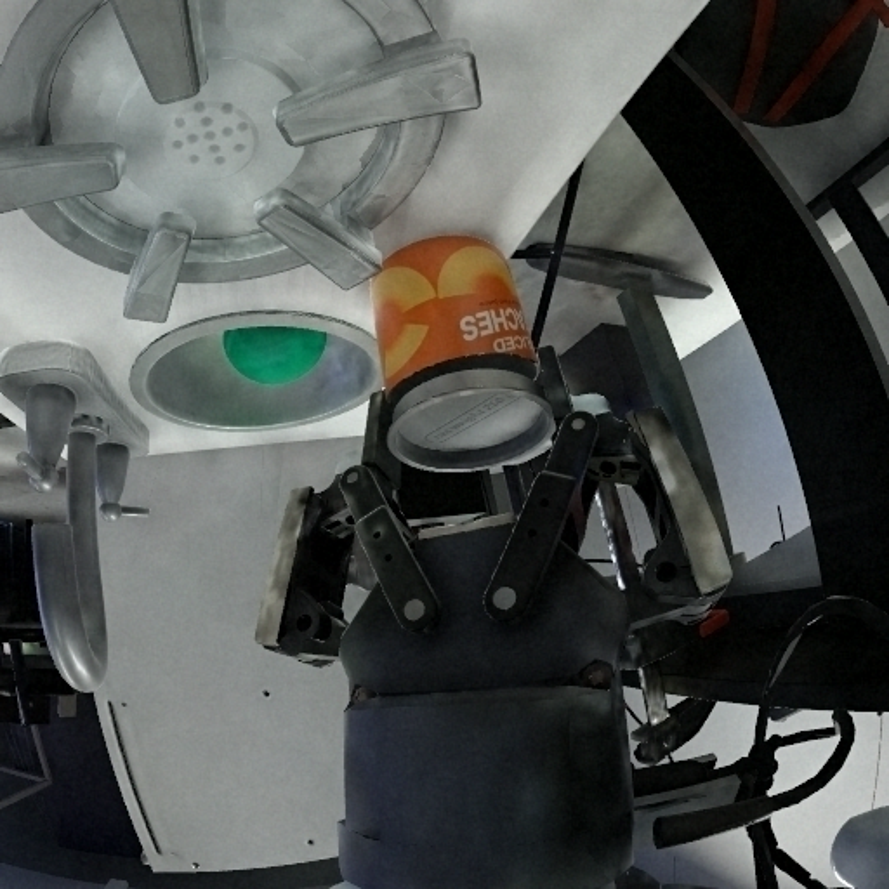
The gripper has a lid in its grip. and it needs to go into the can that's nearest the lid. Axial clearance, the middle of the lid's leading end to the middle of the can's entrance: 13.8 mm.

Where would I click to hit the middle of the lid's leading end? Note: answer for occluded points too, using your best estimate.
(470, 415)

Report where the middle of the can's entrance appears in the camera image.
(464, 388)

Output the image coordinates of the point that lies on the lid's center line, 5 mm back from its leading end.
(471, 426)

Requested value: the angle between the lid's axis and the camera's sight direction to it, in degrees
60

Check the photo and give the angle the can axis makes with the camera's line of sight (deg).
69

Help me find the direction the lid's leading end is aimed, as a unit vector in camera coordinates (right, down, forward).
[-0.11, -0.89, 0.45]

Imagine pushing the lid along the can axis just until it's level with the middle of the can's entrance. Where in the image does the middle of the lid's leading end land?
(463, 383)

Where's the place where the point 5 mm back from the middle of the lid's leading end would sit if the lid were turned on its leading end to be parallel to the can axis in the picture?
(472, 427)

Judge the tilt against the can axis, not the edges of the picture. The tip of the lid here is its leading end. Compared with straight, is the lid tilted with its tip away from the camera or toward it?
It's tilted with its tip away from the camera.

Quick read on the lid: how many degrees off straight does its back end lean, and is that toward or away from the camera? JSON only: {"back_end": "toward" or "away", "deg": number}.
{"back_end": "toward", "deg": 13}

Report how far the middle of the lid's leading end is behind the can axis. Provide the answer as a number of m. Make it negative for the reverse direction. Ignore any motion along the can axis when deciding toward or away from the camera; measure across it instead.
-0.0060

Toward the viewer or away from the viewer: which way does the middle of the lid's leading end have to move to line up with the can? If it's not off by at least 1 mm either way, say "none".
away

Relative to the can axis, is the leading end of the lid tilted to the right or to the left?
right

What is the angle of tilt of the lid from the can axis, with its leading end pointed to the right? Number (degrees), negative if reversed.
3

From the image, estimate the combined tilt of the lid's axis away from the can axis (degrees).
13
